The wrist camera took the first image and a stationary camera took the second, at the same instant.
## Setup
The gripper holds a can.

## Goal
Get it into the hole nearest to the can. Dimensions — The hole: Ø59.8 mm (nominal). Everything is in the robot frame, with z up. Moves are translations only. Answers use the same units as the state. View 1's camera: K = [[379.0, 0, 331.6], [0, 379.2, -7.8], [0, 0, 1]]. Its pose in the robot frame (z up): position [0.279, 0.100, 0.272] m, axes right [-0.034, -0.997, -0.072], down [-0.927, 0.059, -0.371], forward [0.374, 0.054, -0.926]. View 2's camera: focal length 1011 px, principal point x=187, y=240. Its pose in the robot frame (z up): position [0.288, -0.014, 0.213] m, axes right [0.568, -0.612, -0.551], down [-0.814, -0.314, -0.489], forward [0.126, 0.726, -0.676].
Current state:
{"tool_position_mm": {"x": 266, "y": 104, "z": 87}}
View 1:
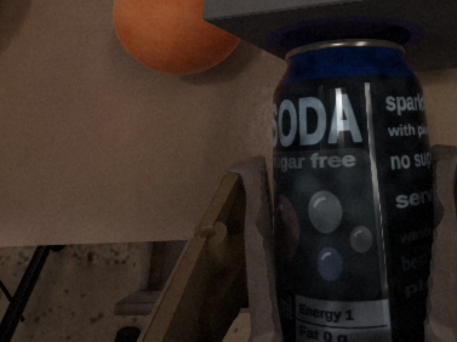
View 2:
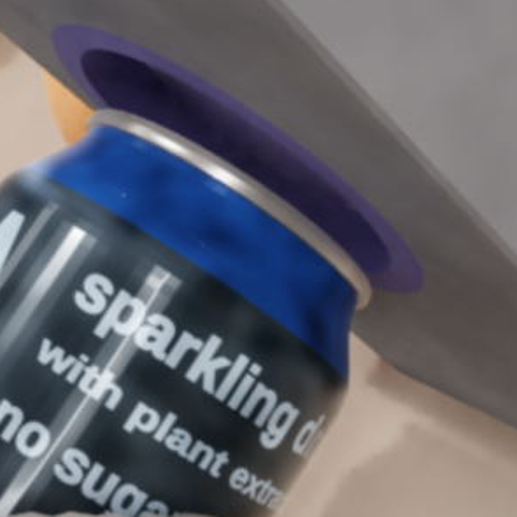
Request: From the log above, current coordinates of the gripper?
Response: {"x": 266, "y": 104, "z": 87}
